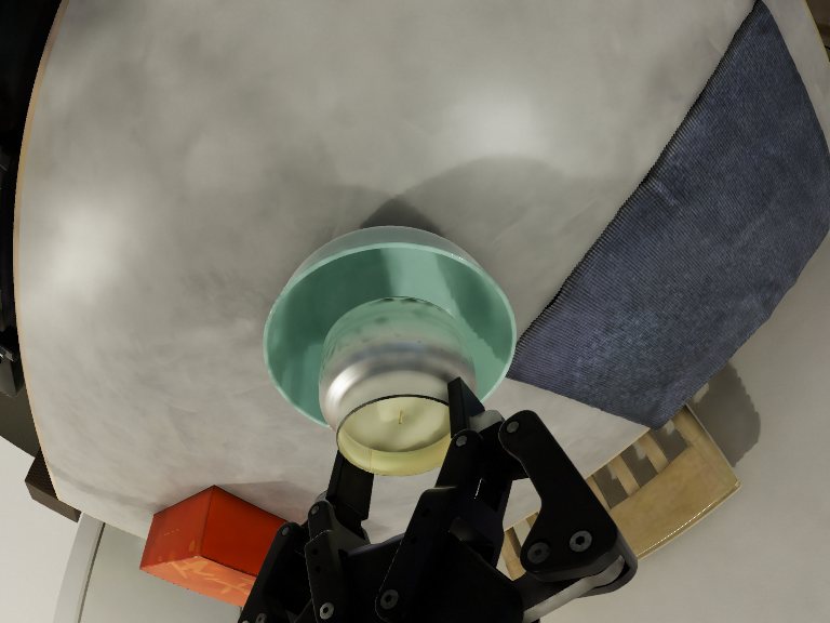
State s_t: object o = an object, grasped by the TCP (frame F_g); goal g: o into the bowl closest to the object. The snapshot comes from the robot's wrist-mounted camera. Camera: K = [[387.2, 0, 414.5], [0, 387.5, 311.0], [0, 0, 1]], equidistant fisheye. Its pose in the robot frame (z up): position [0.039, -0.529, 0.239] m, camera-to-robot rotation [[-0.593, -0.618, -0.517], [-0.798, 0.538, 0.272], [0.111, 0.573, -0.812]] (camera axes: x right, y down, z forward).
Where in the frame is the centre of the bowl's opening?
(391, 361)
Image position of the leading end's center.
(395, 356)
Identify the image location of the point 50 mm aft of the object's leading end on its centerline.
(401, 424)
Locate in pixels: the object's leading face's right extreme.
(465, 349)
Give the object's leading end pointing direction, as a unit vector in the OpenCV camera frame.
[-0.09, -0.54, 0.83]
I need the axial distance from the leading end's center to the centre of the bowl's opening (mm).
4.8 mm
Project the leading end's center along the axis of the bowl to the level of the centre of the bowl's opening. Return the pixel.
(394, 350)
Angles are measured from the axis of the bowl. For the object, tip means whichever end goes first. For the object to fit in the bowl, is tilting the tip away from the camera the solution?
No
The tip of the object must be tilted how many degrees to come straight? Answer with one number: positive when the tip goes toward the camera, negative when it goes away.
+2°
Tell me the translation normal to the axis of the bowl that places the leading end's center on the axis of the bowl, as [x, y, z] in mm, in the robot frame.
[-5.5, 6.3, 0.0]
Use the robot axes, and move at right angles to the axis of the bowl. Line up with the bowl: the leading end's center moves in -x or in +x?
-x
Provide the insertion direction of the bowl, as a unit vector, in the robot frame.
[0.00, 0.00, -1.00]
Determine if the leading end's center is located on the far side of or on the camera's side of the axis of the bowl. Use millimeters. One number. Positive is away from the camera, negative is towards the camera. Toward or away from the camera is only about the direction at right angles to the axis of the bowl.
-8.1
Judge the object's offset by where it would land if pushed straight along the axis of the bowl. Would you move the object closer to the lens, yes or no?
No
